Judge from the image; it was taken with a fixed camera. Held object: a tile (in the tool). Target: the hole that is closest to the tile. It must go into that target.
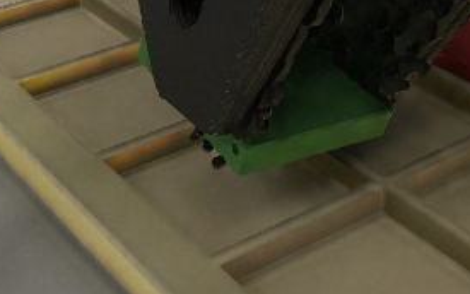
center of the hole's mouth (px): (232, 170)
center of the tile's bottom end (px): (258, 96)
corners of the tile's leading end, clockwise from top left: (134, 56), (275, 30), (384, 136), (237, 178)
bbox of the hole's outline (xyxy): [99, 103, 372, 256]
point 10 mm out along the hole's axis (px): (230, 108)
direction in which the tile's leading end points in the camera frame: [-0.23, 0.84, 0.49]
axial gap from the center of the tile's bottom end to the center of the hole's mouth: 10 mm
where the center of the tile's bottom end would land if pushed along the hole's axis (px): (259, 158)
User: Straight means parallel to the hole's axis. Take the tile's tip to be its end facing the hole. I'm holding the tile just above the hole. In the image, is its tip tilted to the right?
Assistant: No
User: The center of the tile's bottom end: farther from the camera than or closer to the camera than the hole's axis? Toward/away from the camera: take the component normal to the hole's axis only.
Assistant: farther
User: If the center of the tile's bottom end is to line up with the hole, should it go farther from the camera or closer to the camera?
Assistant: closer
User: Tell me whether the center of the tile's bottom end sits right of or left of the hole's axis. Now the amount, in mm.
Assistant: 4 mm right
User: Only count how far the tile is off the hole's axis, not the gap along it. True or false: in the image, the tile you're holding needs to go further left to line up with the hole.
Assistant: True
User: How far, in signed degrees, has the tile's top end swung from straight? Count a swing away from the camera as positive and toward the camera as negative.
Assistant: -8°
